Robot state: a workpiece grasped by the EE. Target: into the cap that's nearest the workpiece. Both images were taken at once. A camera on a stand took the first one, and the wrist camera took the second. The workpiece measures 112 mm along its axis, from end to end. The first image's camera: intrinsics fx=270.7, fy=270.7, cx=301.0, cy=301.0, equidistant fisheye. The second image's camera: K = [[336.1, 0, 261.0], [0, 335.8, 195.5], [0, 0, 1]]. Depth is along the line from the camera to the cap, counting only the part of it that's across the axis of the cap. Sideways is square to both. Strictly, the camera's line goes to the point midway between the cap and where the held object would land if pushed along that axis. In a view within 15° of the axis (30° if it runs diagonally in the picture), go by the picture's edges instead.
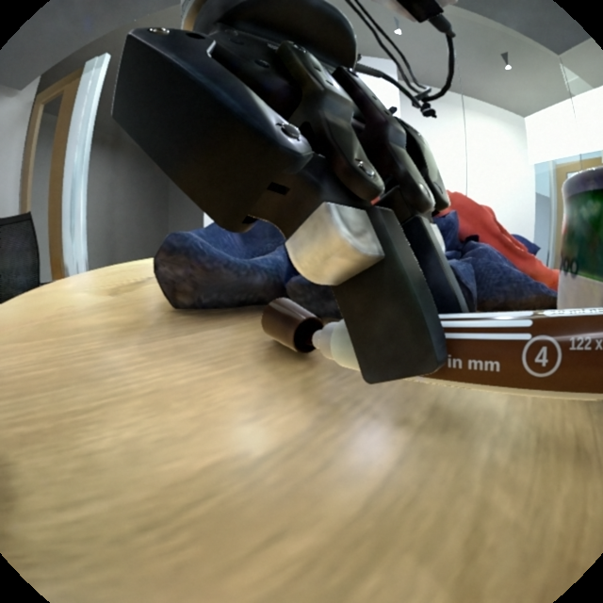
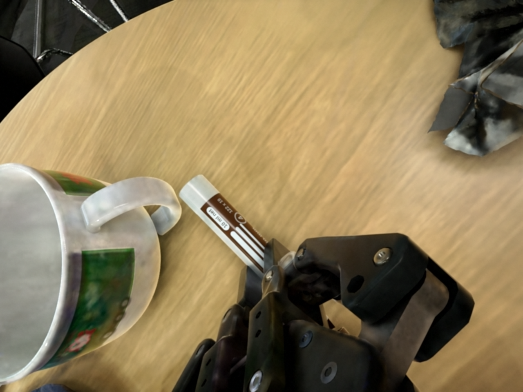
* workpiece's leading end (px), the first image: x=307, y=339
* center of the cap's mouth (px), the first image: x=309, y=335
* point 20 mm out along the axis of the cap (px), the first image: x=344, y=355
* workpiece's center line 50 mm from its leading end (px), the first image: x=431, y=350
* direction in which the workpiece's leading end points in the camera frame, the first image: [-0.60, 0.04, 0.80]
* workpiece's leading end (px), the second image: x=333, y=330
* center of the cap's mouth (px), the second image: x=332, y=335
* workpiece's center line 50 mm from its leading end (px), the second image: x=267, y=262
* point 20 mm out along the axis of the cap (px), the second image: x=309, y=303
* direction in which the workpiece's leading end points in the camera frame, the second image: [0.70, 0.70, -0.12]
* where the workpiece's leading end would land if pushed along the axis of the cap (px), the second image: x=335, y=333
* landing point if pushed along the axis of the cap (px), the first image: x=304, y=337
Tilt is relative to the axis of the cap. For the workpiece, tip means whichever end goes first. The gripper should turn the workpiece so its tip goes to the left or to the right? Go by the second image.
So the tip goes to the left.
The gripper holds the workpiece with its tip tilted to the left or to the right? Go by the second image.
The tip is tilted to the right.
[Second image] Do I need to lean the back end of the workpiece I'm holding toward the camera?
No.
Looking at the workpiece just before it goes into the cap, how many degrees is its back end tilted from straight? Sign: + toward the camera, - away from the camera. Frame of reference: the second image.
+13°
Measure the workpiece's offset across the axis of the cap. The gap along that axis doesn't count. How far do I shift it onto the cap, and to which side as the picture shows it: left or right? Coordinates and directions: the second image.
2.1 mm to the left
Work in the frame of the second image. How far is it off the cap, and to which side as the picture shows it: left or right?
2.1 mm to the right
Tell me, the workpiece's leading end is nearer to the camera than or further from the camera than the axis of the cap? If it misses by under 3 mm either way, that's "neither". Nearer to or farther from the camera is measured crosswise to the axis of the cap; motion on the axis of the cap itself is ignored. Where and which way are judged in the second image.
neither
